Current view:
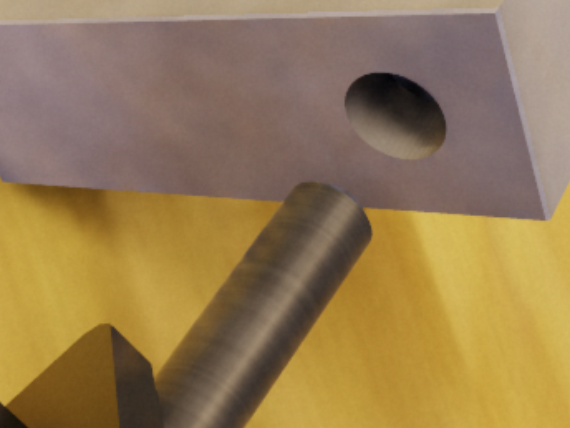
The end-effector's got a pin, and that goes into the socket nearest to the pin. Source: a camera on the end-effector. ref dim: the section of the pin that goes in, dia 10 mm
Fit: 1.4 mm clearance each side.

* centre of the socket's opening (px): [394, 117]
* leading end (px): [336, 207]
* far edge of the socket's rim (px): [374, 148]
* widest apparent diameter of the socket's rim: 109 px
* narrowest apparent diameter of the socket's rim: 77 px
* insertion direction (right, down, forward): [0.48, -0.70, 0.54]
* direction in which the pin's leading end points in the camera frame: [0.53, -0.71, 0.46]
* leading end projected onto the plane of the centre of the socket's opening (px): [406, 97]
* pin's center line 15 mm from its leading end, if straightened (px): [274, 305]
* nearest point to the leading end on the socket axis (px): [326, 225]
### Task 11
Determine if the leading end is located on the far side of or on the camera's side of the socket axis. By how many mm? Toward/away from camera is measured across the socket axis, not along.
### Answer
3.6 mm to the camera's side
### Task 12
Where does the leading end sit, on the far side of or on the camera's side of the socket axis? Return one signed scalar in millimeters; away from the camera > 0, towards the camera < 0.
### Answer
-3.6
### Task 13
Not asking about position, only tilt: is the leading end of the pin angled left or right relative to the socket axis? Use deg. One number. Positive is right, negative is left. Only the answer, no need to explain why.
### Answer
2
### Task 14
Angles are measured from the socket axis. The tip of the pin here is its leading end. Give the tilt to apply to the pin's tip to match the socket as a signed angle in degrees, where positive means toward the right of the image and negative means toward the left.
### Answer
-2°
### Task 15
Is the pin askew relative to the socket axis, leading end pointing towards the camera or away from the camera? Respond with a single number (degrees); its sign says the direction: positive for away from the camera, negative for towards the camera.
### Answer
-5
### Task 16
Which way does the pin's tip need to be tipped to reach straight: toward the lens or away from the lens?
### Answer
Away from the lens, by 5°.
